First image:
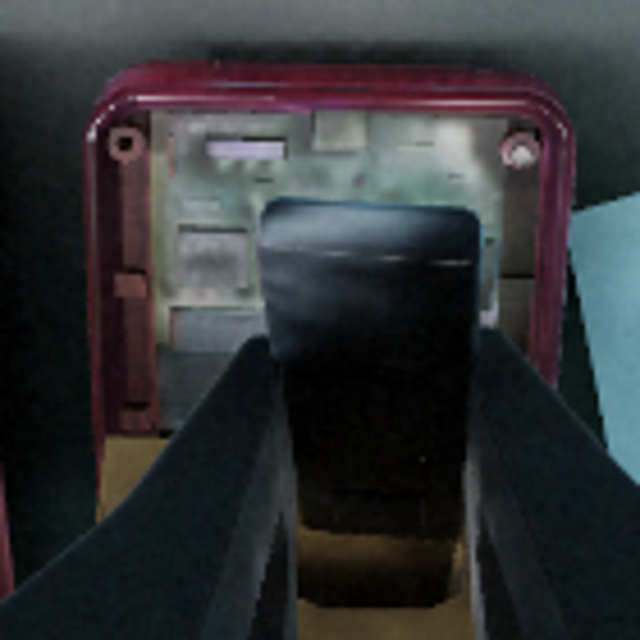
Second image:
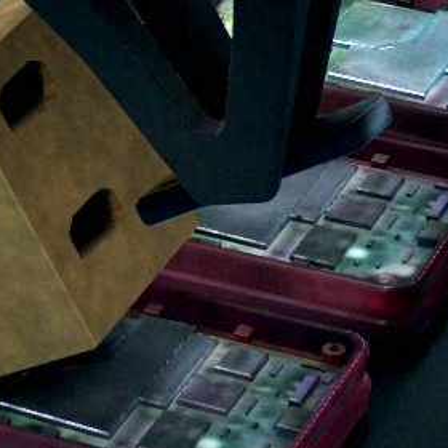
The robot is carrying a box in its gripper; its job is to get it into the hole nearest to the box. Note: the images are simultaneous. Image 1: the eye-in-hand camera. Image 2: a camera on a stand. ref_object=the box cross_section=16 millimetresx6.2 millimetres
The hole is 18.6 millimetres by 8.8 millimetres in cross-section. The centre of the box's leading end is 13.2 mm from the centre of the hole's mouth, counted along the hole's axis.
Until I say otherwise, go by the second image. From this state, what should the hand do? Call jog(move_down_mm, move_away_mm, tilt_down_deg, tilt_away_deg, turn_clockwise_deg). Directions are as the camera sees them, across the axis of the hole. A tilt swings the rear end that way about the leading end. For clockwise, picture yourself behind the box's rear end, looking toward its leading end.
jog(0.3, 0.2, 2, -3, -7)

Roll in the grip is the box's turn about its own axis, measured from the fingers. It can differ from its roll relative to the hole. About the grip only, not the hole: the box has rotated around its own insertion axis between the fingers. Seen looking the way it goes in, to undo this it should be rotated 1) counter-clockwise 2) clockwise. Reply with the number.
1

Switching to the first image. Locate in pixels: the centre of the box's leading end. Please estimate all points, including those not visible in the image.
(383, 517)

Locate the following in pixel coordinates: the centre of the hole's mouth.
(375, 571)

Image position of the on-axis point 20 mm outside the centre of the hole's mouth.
(385, 480)

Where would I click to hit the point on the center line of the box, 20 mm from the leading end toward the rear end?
(377, 413)

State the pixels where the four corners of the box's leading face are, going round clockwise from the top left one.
(303, 486), (468, 498), (465, 548), (296, 536)

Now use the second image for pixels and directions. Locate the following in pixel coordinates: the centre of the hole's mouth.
(96, 222)

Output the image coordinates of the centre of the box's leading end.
(154, 202)

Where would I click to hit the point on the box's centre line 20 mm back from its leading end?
(248, 167)

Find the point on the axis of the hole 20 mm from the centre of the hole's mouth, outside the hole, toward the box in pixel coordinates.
(186, 194)

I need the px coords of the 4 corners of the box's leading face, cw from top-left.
(129, 203), (165, 173), (178, 200), (142, 231)

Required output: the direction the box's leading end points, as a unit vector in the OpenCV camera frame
[-0.80, 0.29, 0.52]

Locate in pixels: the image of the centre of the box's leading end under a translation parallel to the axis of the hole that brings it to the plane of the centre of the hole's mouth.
(95, 221)

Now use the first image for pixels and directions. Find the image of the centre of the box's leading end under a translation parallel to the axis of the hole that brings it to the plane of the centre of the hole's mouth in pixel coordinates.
(376, 574)
